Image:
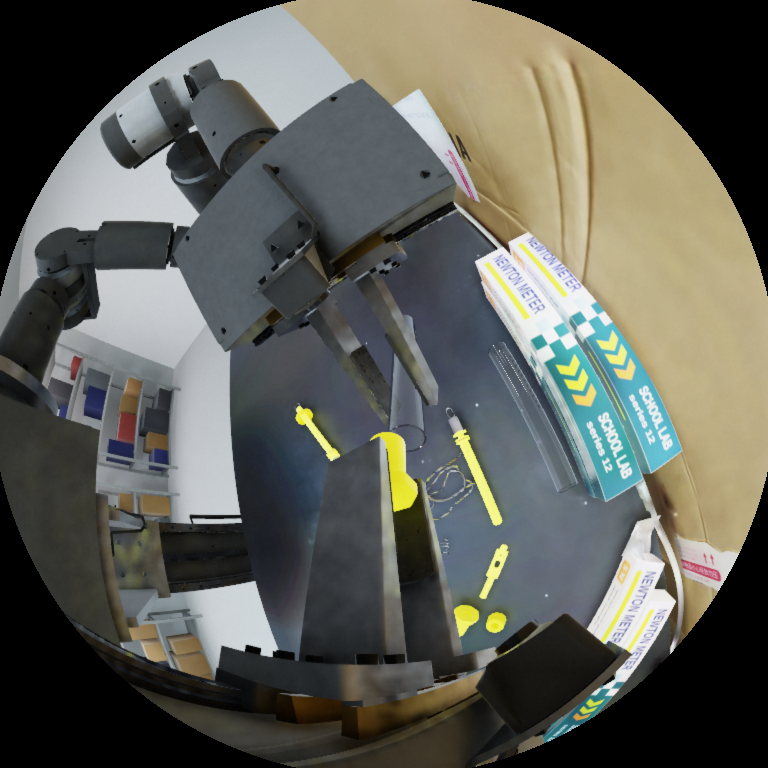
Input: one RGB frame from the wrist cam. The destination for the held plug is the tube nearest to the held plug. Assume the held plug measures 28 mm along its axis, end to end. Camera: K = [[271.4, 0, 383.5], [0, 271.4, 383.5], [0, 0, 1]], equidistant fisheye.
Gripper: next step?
Shift the held plug 8.8 mm right and 2.7 mm farther from the camera. Then guide it straight in.
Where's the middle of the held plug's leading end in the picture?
(387, 444)
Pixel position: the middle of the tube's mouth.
(406, 439)
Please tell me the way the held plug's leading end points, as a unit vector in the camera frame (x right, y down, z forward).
[0.04, -0.56, 0.82]
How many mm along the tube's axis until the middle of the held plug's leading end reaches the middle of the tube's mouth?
5.7 mm
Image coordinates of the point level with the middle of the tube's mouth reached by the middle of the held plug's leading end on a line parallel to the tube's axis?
(387, 435)
